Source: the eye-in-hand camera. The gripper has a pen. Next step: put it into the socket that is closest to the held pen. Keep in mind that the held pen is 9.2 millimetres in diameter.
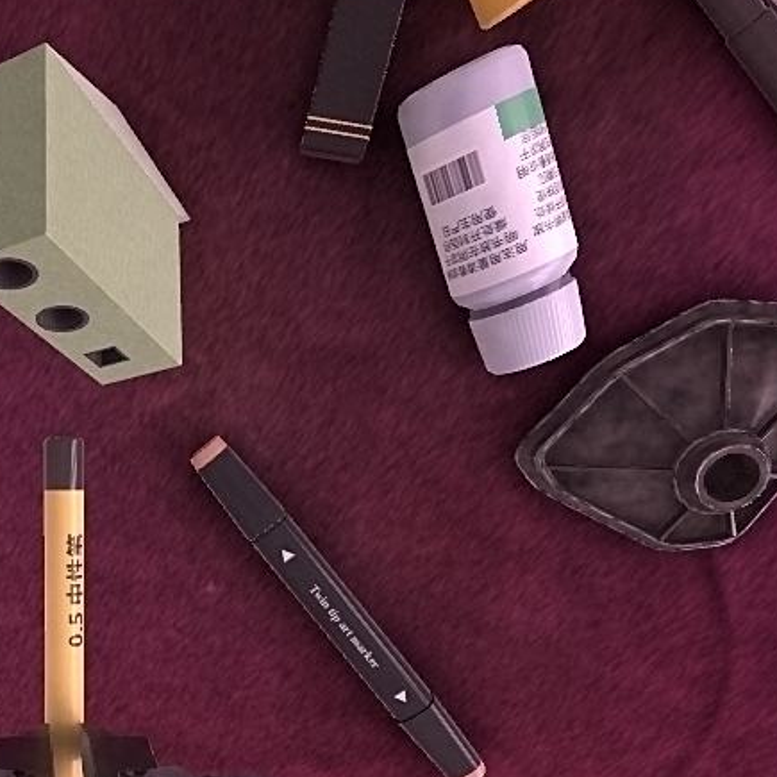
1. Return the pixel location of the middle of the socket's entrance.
[62, 319]

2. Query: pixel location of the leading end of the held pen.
[63, 437]

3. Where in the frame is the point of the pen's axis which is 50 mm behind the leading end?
[64, 652]

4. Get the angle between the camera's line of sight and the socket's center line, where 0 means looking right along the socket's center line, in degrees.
62.0 degrees

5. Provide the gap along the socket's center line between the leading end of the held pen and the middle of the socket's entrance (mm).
32 mm

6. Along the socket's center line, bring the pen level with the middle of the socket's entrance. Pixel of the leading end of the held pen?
[63, 307]

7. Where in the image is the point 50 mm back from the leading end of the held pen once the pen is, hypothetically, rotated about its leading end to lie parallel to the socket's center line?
[65, 652]

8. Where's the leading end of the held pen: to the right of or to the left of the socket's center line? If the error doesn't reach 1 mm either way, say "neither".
neither

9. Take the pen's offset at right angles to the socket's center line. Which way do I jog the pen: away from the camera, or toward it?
away

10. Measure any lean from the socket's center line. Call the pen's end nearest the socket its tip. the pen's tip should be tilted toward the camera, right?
no

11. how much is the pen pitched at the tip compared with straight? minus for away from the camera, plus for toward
+18.1°

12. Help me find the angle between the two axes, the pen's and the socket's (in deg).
18.1 degrees
